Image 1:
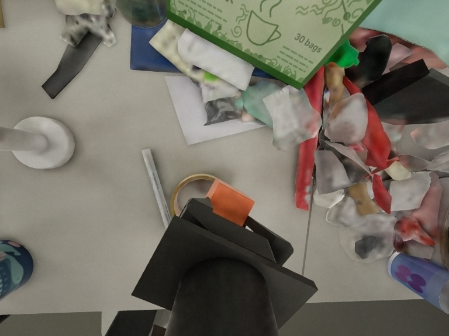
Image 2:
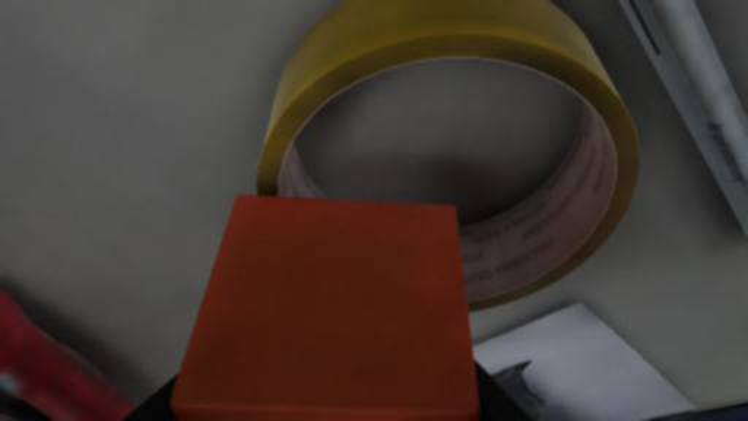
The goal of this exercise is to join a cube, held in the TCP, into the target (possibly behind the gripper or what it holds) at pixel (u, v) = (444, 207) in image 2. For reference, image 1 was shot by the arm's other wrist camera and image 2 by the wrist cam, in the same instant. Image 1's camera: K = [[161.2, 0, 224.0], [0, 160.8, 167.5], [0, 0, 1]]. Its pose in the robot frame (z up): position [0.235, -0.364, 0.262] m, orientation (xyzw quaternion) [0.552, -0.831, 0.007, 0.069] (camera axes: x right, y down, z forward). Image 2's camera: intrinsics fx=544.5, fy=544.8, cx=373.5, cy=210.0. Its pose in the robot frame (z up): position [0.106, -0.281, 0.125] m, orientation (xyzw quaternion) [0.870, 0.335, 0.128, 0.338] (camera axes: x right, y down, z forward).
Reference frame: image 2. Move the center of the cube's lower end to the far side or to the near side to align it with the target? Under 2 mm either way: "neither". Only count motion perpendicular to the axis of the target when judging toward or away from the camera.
near side

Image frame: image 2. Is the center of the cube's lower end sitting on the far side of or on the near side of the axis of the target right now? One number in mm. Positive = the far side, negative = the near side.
16.4
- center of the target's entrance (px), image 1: (201, 204)
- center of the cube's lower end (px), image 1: (222, 200)
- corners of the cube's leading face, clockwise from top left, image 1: (215, 177), (244, 192), (228, 223), (198, 208)
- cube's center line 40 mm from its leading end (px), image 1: (225, 209)
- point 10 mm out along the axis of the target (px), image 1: (201, 206)
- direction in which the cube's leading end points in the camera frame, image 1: [-0.13, -0.06, 0.99]
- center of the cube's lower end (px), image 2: (343, 272)
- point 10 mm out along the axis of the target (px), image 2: (448, 238)
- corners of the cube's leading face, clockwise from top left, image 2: (235, 191), (456, 202), (426, 334), (255, 327)
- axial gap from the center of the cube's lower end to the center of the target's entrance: 4.9 mm
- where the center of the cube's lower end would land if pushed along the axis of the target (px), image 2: (344, 258)
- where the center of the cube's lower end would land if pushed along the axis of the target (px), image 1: (221, 199)

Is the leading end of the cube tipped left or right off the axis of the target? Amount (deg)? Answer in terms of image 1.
left, 0.3 degrees

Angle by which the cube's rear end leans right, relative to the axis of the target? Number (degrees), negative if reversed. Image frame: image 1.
0.3
